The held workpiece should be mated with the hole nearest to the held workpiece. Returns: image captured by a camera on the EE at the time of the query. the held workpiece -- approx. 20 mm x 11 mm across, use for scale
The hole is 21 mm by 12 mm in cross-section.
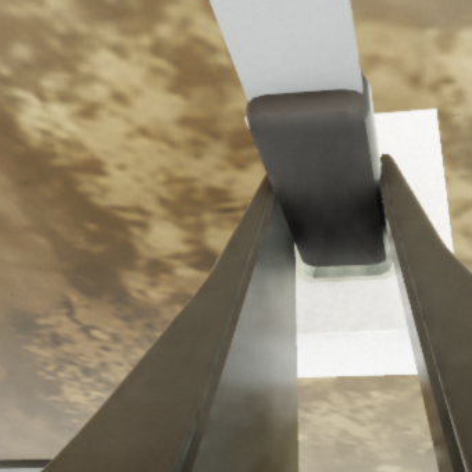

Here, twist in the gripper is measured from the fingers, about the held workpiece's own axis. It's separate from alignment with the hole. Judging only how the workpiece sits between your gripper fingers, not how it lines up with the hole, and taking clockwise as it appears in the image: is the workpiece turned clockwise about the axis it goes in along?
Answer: Yes
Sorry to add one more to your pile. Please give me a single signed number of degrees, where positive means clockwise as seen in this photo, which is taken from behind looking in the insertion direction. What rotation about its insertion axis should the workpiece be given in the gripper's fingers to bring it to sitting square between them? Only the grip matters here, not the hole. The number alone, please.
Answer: -6
